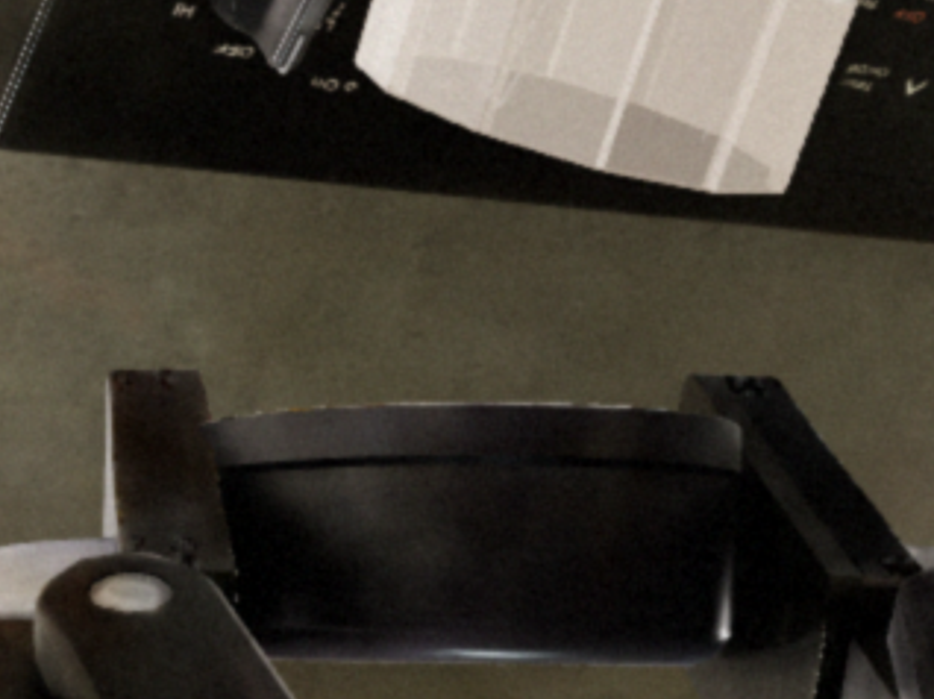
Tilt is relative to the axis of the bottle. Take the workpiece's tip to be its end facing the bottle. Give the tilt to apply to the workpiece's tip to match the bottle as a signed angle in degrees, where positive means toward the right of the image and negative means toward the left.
+18.4°

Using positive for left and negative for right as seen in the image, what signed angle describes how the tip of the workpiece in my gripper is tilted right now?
18.4°

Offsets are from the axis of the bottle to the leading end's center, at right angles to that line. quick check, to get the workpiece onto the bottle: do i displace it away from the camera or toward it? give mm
away from the camera, 17.2 mm

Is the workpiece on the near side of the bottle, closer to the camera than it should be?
Yes

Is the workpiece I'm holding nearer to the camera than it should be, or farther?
It's nearer than it should be.

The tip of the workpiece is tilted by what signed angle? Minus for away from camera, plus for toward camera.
-23.7°

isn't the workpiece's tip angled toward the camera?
no

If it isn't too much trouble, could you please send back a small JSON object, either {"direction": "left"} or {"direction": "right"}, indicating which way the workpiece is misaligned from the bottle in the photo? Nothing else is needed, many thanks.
{"direction": "left"}
